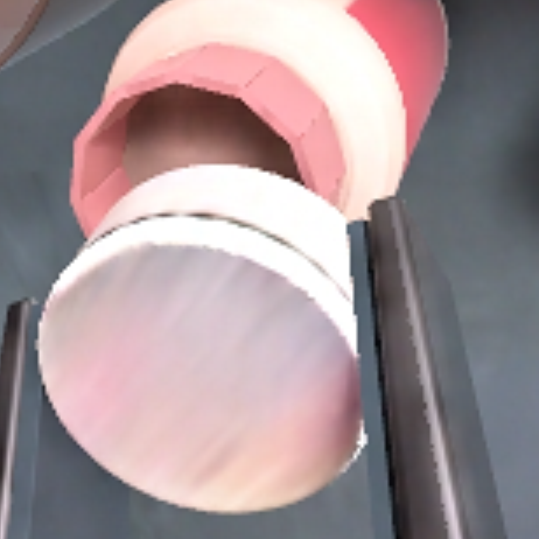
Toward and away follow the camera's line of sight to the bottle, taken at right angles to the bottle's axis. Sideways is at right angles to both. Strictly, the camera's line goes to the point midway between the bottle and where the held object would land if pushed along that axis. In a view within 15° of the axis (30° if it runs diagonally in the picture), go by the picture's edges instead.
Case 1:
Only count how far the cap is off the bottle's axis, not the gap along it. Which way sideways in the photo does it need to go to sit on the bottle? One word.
left

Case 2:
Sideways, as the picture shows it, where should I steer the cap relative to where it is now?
Further left

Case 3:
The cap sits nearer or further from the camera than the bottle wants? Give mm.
Further, 6.6 mm.

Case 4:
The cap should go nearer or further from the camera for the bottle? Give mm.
Nearer, 6.6 mm.

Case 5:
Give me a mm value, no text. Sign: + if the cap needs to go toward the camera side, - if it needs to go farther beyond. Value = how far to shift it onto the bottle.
6.6

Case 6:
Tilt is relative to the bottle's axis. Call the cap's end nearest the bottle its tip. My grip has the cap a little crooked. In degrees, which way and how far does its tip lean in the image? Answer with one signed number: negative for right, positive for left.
6°
